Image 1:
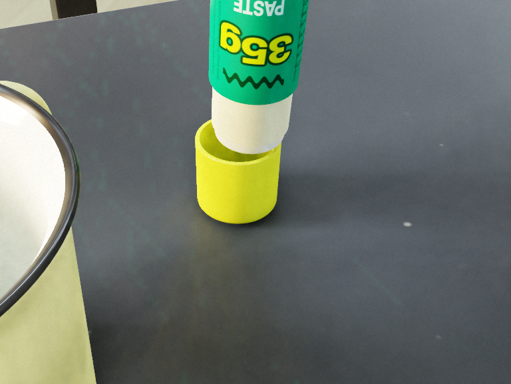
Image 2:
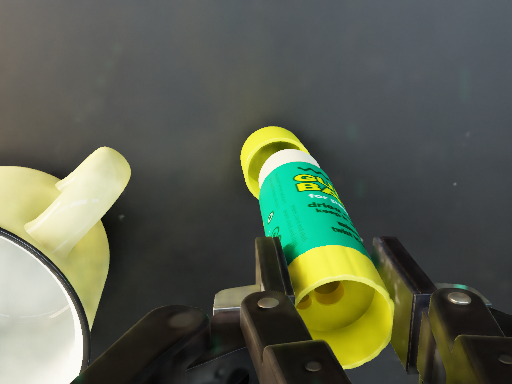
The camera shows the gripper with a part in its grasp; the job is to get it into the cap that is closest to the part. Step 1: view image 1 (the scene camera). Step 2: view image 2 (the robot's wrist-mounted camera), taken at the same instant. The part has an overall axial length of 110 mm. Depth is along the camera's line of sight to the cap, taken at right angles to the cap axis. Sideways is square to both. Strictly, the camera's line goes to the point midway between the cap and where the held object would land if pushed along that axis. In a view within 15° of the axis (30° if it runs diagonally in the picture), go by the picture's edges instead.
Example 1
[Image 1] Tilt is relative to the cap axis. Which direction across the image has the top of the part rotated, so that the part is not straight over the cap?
Right
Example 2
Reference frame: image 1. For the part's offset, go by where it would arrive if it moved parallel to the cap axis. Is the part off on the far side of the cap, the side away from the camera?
Yes
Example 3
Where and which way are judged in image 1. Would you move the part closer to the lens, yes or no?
Yes
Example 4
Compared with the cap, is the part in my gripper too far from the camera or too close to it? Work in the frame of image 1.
It's too far from the camera.
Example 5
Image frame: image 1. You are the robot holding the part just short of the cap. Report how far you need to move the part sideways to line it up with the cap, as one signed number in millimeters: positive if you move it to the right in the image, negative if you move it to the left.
-3.9 mm
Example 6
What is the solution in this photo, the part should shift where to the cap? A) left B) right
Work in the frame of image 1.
A
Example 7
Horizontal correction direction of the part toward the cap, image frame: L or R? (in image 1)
L
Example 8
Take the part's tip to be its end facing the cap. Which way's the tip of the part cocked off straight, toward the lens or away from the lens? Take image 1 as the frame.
Away
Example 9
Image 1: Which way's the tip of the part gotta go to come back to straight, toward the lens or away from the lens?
Toward
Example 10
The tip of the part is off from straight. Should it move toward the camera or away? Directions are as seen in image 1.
toward
